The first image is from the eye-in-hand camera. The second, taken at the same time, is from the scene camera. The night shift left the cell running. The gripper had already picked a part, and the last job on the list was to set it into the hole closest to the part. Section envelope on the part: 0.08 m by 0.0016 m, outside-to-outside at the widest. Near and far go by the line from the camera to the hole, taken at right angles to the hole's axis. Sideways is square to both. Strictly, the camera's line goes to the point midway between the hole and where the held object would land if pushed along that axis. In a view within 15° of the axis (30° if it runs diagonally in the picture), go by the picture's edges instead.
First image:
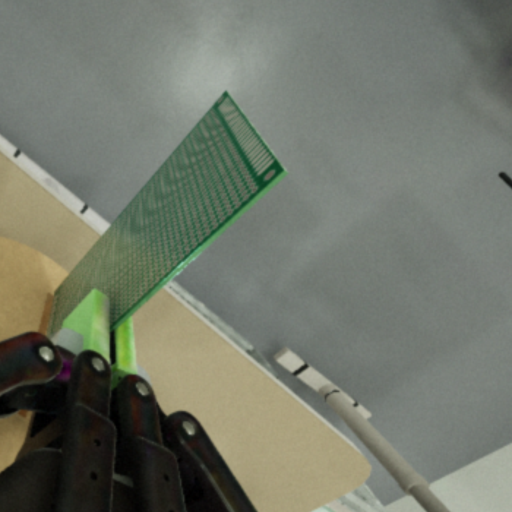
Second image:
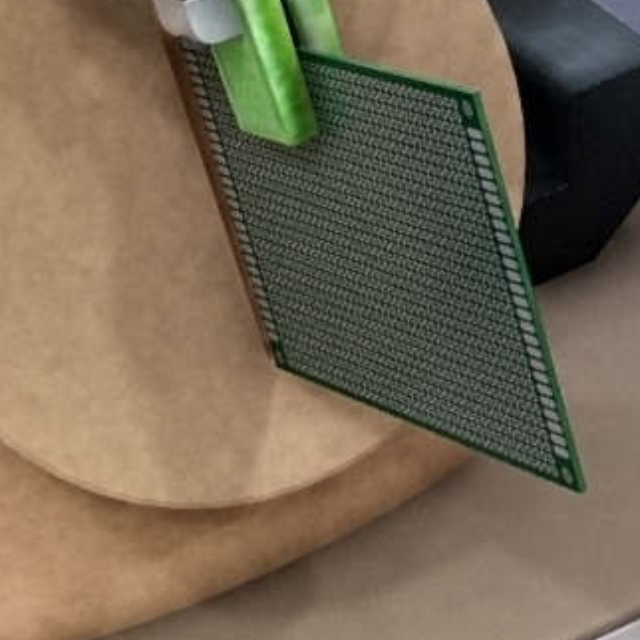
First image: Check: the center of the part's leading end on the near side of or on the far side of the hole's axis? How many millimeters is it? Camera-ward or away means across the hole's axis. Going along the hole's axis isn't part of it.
far side, 2.7 mm

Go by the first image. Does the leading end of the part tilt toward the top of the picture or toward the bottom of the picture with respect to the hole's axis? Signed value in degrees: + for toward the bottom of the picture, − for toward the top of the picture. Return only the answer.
8

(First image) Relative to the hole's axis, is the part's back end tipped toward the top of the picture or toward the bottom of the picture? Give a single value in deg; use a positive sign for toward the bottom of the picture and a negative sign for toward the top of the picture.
-8

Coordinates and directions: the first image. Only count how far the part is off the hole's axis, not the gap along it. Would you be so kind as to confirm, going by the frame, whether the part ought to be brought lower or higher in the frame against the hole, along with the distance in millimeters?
Lower, 0.8 mm

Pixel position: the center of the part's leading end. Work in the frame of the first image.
(46, 338)

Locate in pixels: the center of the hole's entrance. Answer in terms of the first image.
(38, 346)

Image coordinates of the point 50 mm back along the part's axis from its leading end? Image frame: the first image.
(109, 272)

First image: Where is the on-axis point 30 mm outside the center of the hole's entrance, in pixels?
(77, 317)

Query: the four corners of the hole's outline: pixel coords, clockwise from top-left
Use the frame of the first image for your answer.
(48, 291), (54, 296), (25, 418), (17, 413)

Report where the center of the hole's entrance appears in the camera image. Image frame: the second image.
(219, 178)

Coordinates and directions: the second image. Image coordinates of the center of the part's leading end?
(228, 194)

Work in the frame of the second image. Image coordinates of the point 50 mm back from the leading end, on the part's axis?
(344, 233)

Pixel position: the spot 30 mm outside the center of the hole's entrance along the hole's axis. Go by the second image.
(268, 197)

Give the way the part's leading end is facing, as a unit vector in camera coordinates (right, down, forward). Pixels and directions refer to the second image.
[-0.49, -0.15, 0.86]

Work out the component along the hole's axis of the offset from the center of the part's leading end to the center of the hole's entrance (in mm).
5.3 mm

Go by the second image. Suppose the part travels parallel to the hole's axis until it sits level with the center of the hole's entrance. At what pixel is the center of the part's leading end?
(220, 191)

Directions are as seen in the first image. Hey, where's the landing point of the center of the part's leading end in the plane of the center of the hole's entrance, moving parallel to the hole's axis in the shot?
(40, 343)

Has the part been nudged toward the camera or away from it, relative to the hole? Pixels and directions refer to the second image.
Away from it

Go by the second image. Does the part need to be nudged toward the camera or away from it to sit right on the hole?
Toward it
